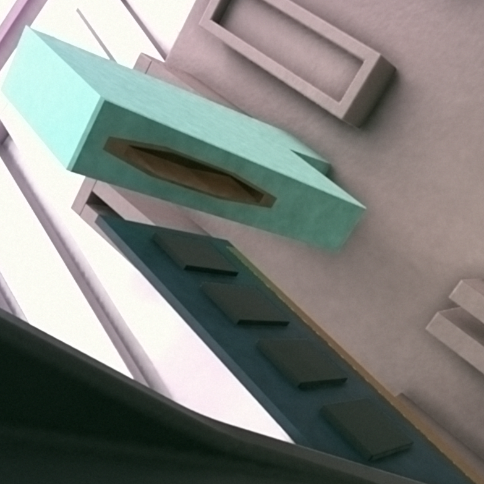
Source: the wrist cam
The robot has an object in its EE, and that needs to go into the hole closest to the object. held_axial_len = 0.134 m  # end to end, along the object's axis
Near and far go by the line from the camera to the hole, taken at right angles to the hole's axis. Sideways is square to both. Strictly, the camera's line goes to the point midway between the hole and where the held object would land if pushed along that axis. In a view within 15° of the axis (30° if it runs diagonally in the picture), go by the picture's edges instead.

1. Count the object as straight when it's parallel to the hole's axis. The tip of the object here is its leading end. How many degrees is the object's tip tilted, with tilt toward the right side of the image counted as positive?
-2°
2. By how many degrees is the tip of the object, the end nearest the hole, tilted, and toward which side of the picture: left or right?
2° to the left
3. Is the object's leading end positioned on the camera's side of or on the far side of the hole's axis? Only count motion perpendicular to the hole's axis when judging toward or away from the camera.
Far side
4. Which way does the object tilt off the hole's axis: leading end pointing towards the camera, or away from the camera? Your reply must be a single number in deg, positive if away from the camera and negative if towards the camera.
-7
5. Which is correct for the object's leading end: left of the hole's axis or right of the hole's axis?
Left
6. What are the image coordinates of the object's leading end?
x=168, y=231
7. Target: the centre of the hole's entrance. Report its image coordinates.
x=201, y=177
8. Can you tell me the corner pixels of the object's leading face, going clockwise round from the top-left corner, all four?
x=98, y=214, x=226, y=239, x=223, y=245, x=94, y=222
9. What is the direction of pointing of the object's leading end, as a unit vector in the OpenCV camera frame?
[-0.64, -0.61, 0.47]
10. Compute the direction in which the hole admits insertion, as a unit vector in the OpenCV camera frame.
[-0.58, -0.59, 0.57]
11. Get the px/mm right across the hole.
5.9
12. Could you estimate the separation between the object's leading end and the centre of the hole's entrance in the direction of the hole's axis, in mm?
2
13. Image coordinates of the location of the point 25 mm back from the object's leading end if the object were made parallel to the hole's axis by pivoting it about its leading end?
x=250, y=321
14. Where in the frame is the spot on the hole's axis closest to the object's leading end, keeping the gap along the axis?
x=209, y=184
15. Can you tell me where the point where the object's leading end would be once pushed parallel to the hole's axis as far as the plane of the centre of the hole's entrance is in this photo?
x=160, y=224
